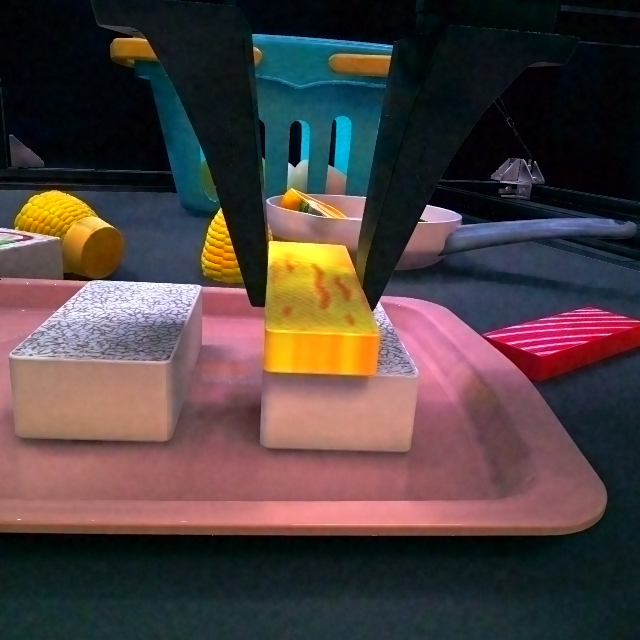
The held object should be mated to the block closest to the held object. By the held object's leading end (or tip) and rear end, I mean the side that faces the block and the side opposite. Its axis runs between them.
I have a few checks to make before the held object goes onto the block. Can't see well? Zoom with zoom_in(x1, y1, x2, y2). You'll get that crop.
zoom_in(140, 180, 470, 510)
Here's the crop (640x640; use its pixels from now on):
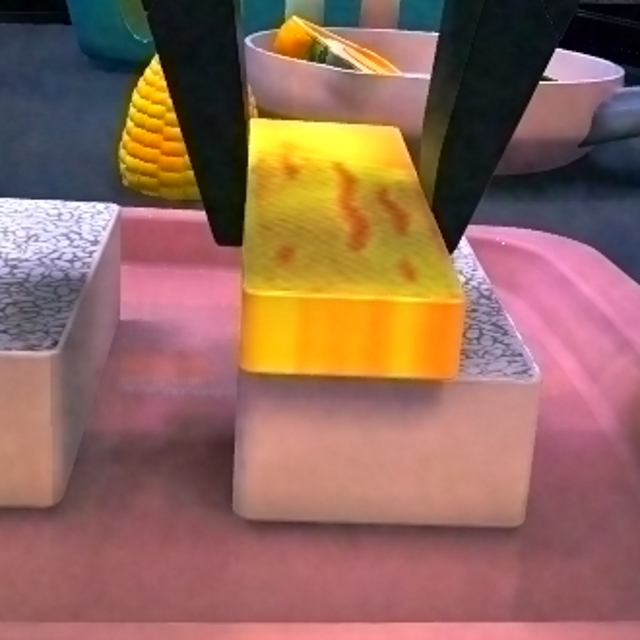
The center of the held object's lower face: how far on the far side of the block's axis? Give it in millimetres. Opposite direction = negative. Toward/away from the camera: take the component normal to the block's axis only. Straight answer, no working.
-3
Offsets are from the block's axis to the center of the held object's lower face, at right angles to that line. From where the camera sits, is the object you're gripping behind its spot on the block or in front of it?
In front
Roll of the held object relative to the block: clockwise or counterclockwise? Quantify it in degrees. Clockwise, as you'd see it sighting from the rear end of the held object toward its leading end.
1.0° counterclockwise
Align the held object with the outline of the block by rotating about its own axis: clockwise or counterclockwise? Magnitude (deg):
1.0° clockwise
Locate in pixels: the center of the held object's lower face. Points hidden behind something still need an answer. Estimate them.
(332, 261)
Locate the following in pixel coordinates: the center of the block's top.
(372, 278)
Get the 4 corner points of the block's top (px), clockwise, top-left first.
(249, 209), (464, 220), (550, 378), (235, 366)
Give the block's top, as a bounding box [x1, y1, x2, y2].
[235, 209, 550, 378]
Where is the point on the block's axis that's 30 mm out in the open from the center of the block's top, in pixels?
(387, 73)
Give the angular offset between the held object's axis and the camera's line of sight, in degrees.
69.1
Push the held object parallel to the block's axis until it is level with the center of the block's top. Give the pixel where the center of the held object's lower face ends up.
(331, 282)
